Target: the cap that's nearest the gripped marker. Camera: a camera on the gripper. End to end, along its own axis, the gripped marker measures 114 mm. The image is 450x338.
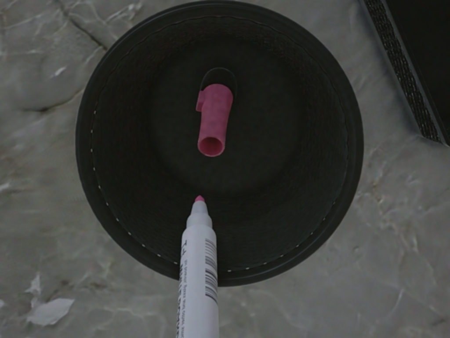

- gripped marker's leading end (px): (199, 196)
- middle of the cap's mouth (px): (211, 146)
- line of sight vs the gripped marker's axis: 33 degrees
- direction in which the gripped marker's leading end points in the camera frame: [-0.03, -0.50, 0.87]
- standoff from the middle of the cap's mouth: 27.5 mm
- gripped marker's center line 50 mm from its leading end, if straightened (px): (183, 317)
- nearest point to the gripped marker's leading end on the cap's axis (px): (205, 193)
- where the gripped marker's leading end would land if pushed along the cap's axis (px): (206, 149)
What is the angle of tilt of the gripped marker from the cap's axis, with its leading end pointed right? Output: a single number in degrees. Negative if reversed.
-4
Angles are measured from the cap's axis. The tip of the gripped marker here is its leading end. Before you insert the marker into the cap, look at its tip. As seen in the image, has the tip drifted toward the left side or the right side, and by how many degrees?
The left side, 4 degrees
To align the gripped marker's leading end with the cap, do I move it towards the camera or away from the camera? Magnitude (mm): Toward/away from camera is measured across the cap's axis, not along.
towards, 1.7 mm
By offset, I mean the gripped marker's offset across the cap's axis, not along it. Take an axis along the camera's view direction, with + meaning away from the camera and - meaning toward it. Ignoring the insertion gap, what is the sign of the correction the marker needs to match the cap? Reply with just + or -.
-
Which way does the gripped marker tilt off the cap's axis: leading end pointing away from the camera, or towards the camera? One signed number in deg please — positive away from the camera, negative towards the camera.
11
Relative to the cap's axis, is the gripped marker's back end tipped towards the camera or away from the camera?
towards
